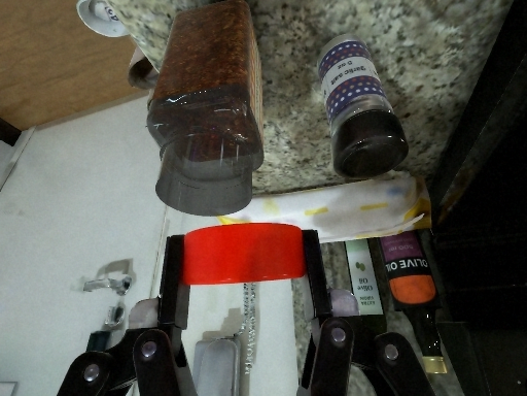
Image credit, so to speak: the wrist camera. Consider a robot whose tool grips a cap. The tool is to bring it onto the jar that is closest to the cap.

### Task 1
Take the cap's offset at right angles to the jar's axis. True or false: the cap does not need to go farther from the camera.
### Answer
False

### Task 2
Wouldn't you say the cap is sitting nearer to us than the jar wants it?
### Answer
Yes

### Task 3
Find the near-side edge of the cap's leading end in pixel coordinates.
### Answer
(251, 222)

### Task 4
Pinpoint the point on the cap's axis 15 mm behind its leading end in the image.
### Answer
(245, 265)

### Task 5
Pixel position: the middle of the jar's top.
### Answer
(205, 195)

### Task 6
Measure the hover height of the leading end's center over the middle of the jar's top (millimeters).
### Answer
22.5

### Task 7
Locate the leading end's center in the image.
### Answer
(243, 233)

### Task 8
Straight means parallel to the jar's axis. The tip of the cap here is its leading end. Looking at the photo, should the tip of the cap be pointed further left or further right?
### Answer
It should be pointed further right.

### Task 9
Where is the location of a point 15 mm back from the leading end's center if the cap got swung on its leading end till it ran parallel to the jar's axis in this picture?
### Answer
(243, 264)

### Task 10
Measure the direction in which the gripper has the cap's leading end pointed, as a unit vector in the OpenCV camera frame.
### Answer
[-0.05, -0.96, 0.28]

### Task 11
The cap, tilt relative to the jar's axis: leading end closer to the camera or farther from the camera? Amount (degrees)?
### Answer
13 degrees closer

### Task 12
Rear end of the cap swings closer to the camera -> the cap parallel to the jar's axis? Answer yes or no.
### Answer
Yes

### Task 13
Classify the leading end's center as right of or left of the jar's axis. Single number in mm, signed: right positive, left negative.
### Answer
20.6

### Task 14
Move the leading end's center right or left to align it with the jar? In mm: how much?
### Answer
20.6 mm left

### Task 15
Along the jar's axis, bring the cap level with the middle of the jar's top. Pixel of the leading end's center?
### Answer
(244, 193)

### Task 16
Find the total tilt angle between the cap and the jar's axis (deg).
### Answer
14
